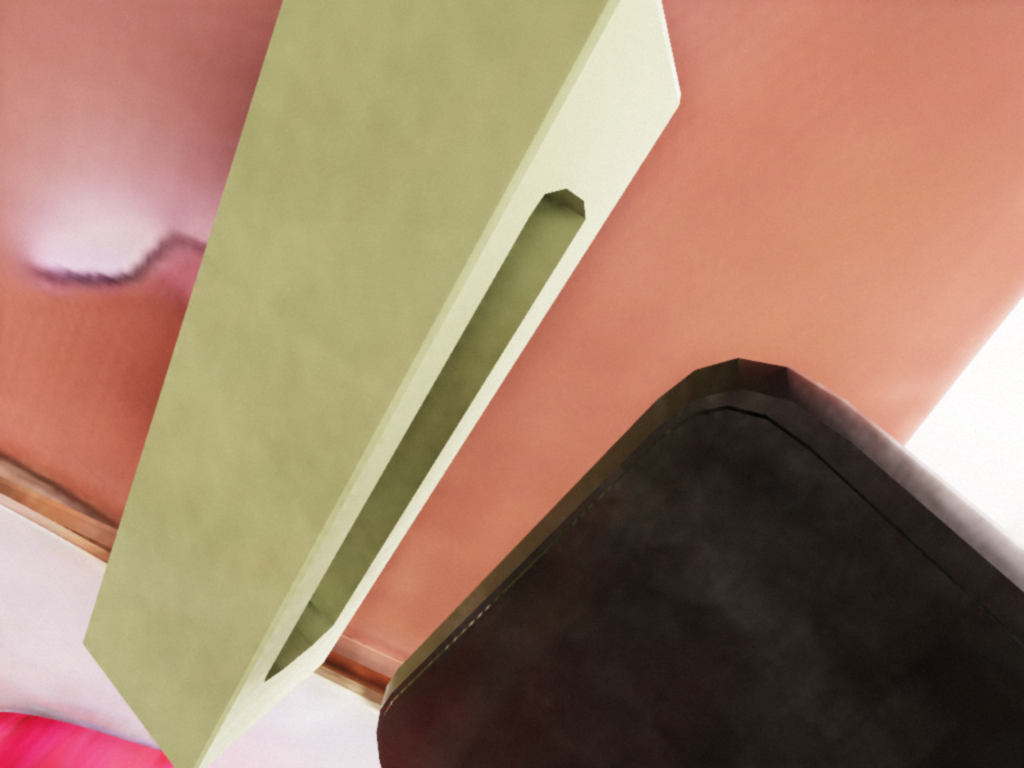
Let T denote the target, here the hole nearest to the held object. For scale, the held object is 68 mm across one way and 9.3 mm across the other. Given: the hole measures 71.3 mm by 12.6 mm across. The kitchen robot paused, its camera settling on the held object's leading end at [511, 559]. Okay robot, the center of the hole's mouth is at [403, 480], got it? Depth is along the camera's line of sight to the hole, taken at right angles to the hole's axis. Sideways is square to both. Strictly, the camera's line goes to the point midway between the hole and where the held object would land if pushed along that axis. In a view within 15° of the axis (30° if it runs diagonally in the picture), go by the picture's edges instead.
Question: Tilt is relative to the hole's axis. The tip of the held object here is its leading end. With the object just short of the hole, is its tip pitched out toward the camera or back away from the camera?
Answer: Back away from the camera

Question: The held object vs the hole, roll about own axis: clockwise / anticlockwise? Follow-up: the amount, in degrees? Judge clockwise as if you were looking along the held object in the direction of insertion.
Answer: 3° anticlockwise
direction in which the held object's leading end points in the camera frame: [-0.52, -0.70, 0.49]
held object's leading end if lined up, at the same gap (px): [501, 570]

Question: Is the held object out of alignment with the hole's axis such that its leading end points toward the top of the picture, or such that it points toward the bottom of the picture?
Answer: up

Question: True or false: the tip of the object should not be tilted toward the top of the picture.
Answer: True
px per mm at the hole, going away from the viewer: 2.4
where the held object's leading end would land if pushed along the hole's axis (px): [414, 470]
